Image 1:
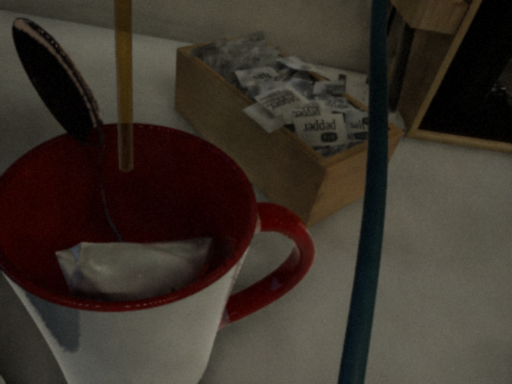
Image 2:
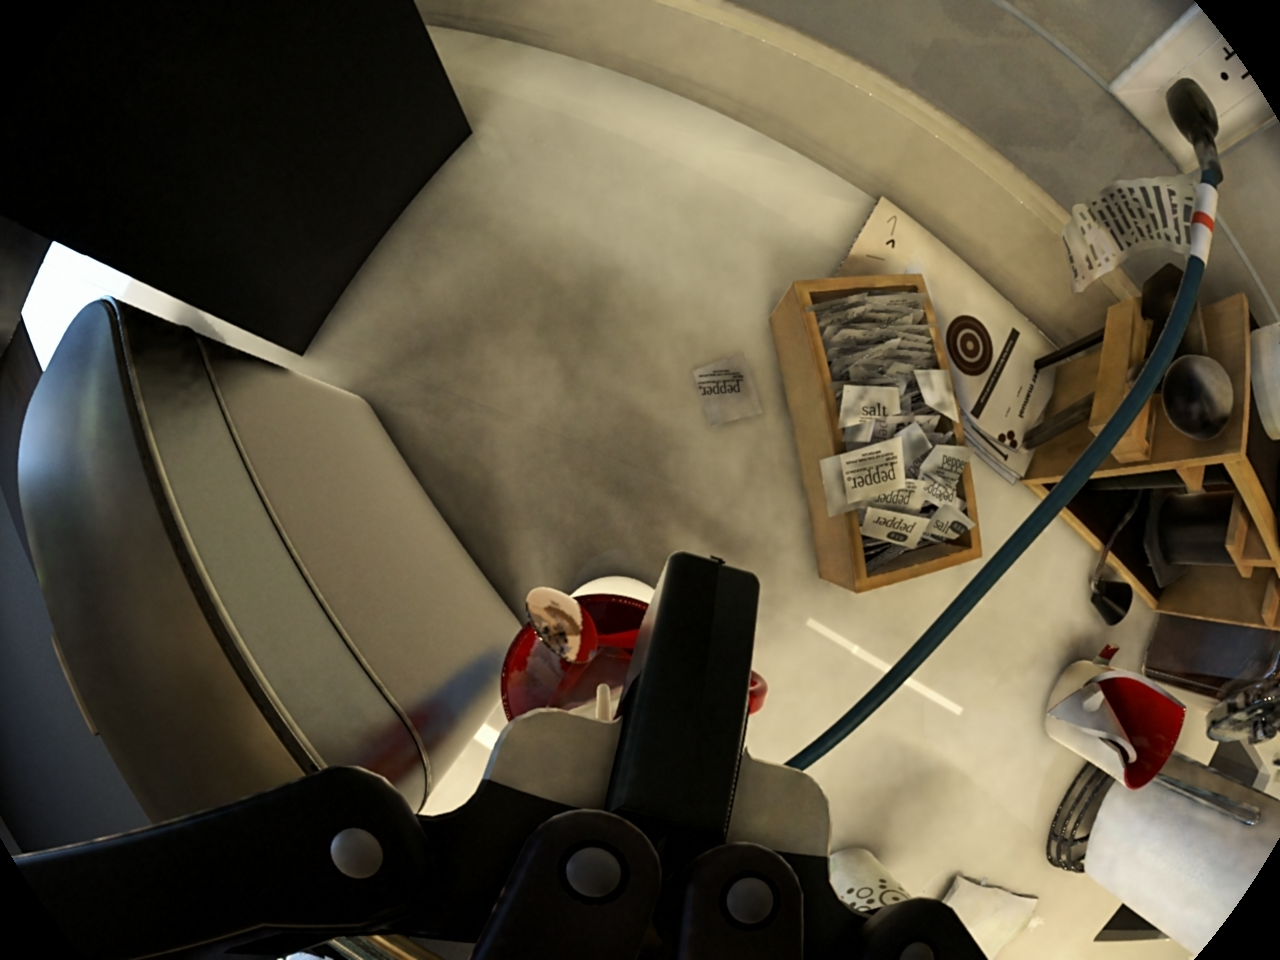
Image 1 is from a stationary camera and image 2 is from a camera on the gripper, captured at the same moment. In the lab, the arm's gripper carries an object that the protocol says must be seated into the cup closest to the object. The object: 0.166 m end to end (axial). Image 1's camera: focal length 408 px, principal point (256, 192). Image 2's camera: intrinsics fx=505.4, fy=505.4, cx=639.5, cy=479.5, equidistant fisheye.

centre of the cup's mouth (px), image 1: (132, 195)
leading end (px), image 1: (126, 168)
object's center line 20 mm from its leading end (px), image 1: (125, 116)
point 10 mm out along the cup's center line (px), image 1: (130, 174)
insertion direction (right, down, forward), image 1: [-0.16, 0.72, 0.68]
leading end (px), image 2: (603, 688)
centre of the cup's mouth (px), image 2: (604, 696)
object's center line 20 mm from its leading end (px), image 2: (603, 700)
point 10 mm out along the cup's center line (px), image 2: (602, 705)
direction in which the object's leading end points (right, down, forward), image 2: [-0.07, 0.20, 0.98]
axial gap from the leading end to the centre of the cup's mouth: 7.0 mm
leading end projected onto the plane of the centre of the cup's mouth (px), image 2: (604, 683)
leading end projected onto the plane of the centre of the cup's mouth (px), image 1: (127, 183)
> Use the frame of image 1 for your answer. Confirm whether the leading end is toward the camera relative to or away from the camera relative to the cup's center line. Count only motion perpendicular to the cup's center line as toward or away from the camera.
away
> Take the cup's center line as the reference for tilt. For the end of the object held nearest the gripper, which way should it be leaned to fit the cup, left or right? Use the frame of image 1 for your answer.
left
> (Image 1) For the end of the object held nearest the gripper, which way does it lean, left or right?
right
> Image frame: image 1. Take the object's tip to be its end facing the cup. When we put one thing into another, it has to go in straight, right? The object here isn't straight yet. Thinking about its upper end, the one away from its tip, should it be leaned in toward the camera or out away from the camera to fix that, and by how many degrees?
In toward the camera, 9 degrees.
